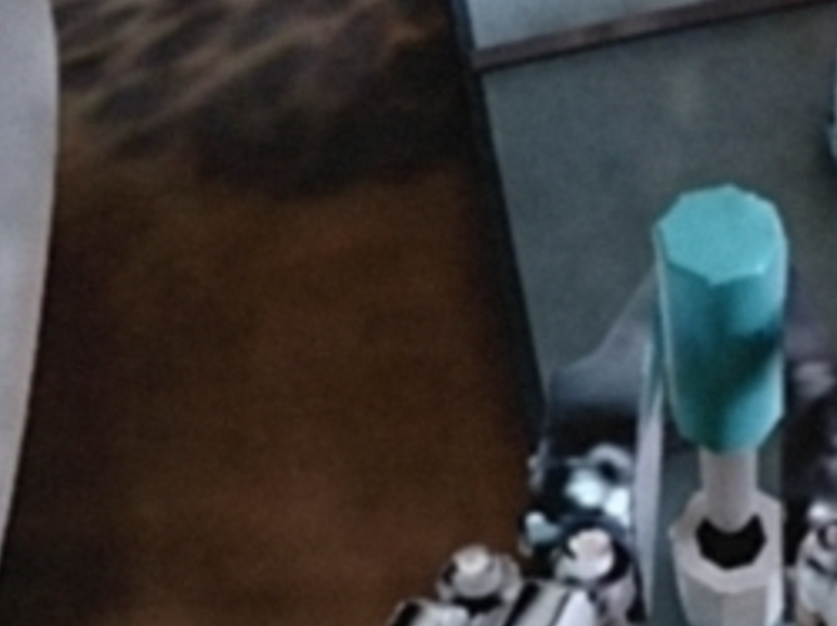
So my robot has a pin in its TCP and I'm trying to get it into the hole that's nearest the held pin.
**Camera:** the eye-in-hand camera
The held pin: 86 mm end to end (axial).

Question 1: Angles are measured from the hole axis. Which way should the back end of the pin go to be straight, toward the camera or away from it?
Toward the camera, by 6°.
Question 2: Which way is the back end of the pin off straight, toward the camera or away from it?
Away from the camera, by 6°.
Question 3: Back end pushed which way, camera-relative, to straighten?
Toward the camera.
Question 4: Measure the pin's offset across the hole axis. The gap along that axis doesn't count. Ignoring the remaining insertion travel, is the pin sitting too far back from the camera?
Yes.
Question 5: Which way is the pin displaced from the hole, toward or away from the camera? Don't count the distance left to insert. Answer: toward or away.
away
